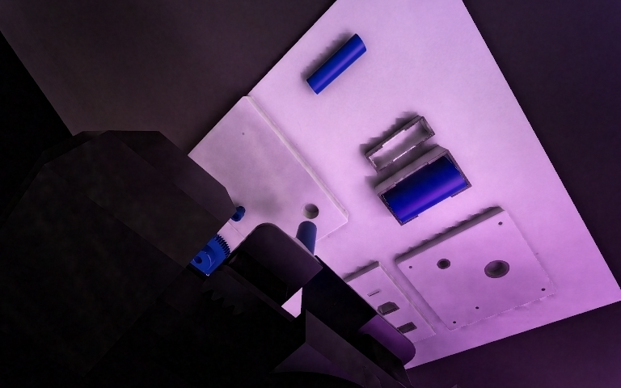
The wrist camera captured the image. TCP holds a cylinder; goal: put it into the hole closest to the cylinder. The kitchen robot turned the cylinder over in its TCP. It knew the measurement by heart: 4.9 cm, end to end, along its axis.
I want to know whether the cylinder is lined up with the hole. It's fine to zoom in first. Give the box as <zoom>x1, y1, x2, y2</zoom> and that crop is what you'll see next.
<zoom>280, 170, 380, 270</zoom>
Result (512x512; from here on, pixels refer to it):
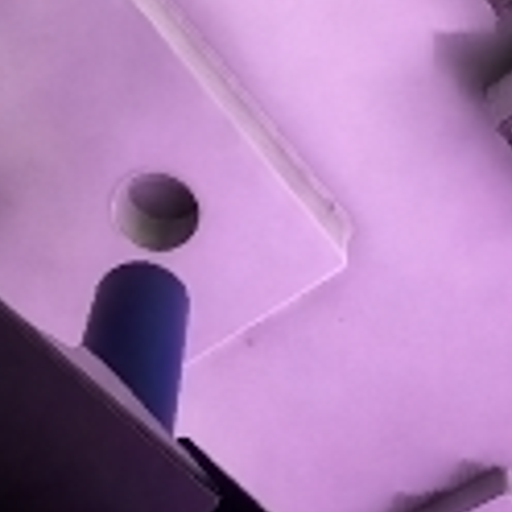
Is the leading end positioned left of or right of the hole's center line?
Right
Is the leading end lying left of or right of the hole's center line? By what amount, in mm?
Right, 2.7 mm
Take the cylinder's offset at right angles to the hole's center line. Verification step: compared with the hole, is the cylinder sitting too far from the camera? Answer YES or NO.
NO
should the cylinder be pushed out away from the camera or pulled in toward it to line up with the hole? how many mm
pushed out away from the camera, 3.3 mm
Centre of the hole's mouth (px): [155, 212]
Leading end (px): [142, 302]
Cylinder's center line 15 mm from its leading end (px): [132, 352]
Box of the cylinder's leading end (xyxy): [94, 259, 190, 343]
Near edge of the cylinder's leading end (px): [155, 261]
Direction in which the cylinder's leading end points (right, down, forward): [0.09, -0.37, 0.92]
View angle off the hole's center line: 27°
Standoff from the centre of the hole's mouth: 38.2 mm
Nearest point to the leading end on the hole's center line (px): [121, 313]
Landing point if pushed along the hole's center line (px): [173, 202]
